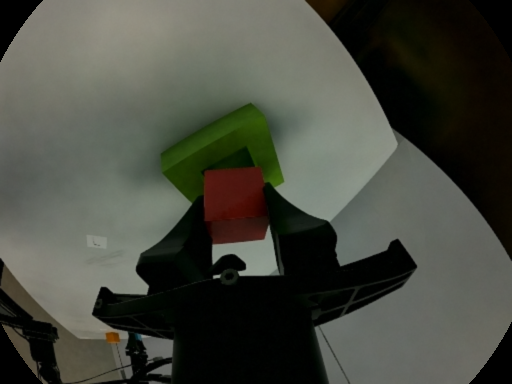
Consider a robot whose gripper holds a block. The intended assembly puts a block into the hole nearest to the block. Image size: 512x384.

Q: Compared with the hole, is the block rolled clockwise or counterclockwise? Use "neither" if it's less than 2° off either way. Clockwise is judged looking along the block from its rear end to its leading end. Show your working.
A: Across its leading end, its midline runs from [207, 187] to [258, 183]
Matched to the hole, that would run from [210, 192] to [257, 177]
So it's rolled about 20° clockwise
Answer: clockwise
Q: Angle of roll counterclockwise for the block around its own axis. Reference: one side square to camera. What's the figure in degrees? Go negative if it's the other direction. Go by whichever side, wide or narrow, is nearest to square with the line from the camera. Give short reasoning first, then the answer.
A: Across its leading end, its midline runs from [207, 187] to [258, 183]
Square to the camera, that would run from [207, 187] to [258, 182]
So it's rolled about 2° clockwise
Answer: -2
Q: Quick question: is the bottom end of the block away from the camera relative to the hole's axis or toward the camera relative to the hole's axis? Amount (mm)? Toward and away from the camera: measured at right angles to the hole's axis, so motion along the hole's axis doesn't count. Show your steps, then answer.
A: Leading end at [233, 185], hole at [233, 177]
Gap along the axis ≈ 9.7 mm
Pushed straight in, it lands at [229, 177]
Its miss has a component of 1.6 px toward the camera
Scale that way ≈ 0.86 px/mm
Offset = 1.6 / 0.86 = 1.9 mm
Answer: toward, 1.9 mm
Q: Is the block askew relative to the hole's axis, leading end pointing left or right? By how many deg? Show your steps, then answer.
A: Leading end at [233, 185]
30 mm back along its center line: [236, 219]
If it were straight, that would be at [247, 214]
The difference has a component of 11.8 px left
At about 1.44 px/mm, that's 11.8 / 1.44 = 8.2 mm
Its rear end leans asin(8.2 / 30) = 16° that way, so its leading end points right
Answer: right, 16°
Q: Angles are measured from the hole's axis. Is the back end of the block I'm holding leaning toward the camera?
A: No.
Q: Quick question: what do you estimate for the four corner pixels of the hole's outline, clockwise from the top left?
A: [196, 173], [248, 144], [263, 180], [220, 204]
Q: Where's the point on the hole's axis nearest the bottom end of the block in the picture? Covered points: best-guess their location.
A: [237, 185]
